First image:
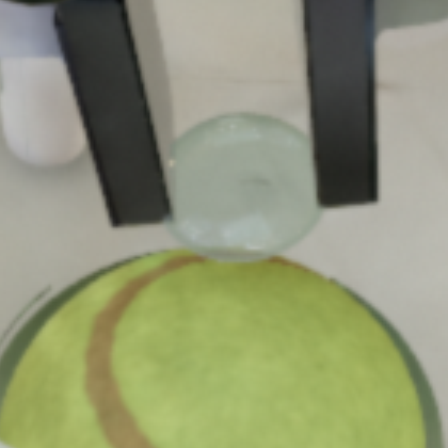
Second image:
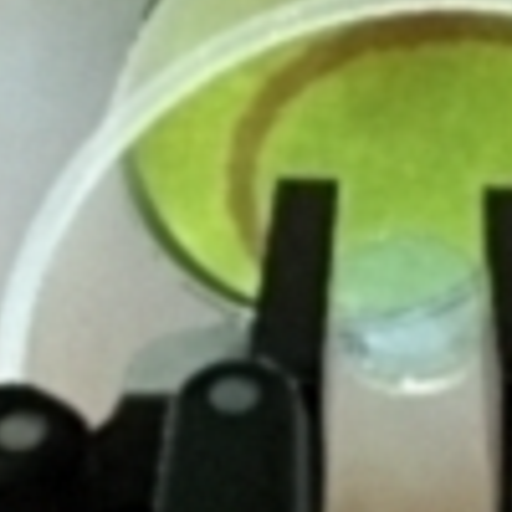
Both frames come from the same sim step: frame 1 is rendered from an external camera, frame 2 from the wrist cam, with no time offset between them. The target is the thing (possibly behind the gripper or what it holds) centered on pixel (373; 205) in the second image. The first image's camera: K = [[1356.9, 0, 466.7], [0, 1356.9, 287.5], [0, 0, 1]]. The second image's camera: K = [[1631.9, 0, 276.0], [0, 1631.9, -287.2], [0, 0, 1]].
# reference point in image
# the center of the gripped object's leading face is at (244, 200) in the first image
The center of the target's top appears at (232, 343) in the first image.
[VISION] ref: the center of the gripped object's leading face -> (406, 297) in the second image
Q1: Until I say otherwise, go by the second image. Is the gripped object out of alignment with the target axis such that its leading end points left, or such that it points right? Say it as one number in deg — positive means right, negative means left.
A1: +10

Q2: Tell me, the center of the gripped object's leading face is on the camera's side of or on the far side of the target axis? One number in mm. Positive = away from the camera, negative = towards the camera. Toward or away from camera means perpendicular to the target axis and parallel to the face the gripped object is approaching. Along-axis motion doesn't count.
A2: -3.5

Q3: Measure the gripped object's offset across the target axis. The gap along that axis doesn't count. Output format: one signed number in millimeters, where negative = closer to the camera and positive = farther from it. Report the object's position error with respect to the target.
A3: -3.5
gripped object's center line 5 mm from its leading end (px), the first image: (240, 175)
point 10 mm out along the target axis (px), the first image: (238, 301)
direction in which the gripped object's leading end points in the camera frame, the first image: [-0.05, 0.54, 0.84]
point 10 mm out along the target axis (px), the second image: (386, 246)
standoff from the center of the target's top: 26.5 mm
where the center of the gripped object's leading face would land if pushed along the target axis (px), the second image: (371, 181)
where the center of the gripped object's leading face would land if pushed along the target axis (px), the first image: (227, 321)

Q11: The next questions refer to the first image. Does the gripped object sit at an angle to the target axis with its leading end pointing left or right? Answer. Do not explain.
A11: right

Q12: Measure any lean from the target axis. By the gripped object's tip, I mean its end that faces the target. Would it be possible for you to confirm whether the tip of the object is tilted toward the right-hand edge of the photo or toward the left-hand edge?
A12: It is tilted toward the right-hand edge.
